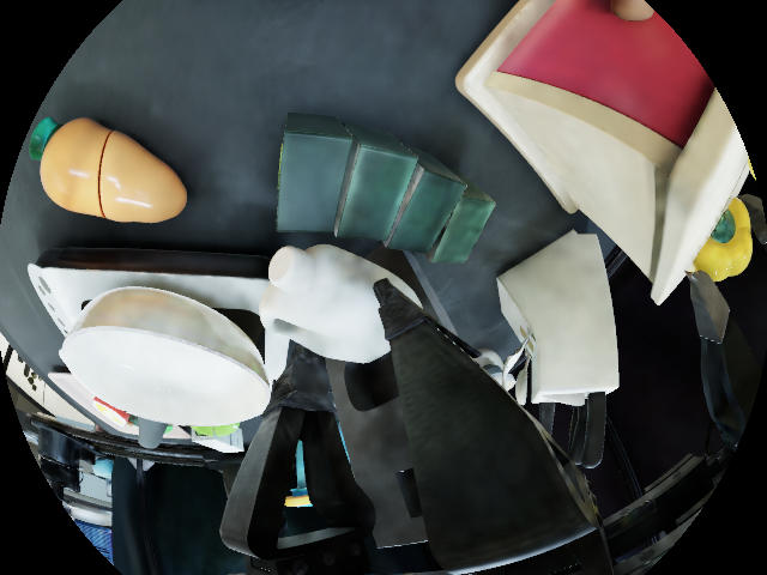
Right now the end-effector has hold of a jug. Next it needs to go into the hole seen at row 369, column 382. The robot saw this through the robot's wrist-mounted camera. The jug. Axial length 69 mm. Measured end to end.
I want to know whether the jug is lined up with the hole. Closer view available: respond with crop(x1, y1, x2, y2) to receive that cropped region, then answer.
crop(200, 170, 500, 470)
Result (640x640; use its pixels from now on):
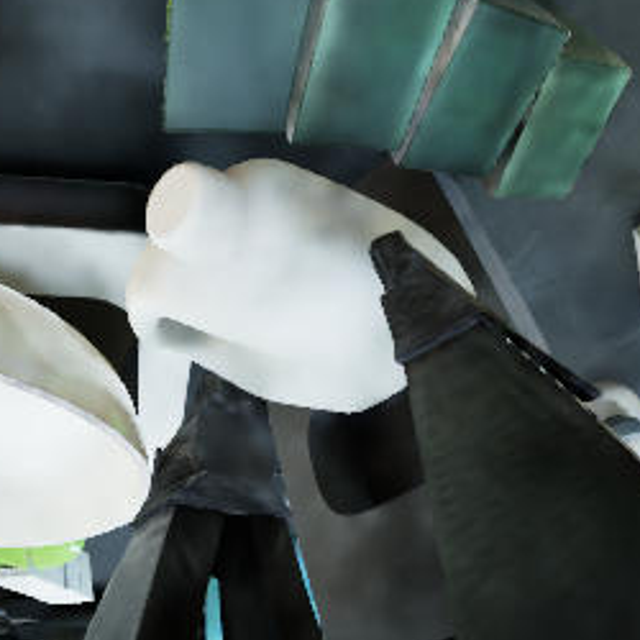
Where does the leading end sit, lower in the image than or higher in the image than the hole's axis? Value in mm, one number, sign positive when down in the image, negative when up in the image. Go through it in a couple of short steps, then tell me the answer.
Leading end at (391, 329), hole at (389, 427)
Gap along the axis ≈ 3.4 mm
Pushed straight in, it lands at (399, 333)
Its miss has a component of 89.3 px up in the image
Scale that way ≈ 4.5 px/mm
Offset = 89.3 / 4.5 = 19.8 mm
Answer: -19.8
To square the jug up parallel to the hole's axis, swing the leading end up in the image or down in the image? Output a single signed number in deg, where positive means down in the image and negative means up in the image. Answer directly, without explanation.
6
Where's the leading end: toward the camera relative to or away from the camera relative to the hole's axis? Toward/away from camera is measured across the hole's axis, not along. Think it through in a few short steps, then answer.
Leading end at (391, 329), hole at (389, 427)
Gap along the axis ≈ 3.4 mm
Pushed straight in, it lands at (399, 333)
Its miss has a component of 29.6 px away from the camera
Scale that way ≈ 3.61 px/mm
Offset = 29.6 / 3.61 = 8.2 mm
Answer: Away
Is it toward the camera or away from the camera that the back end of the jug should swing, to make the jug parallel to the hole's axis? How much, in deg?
Away, 9°
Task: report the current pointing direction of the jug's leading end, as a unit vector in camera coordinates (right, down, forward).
[0.48, 0.29, 0.83]
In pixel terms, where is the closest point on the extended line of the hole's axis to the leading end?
(380, 424)
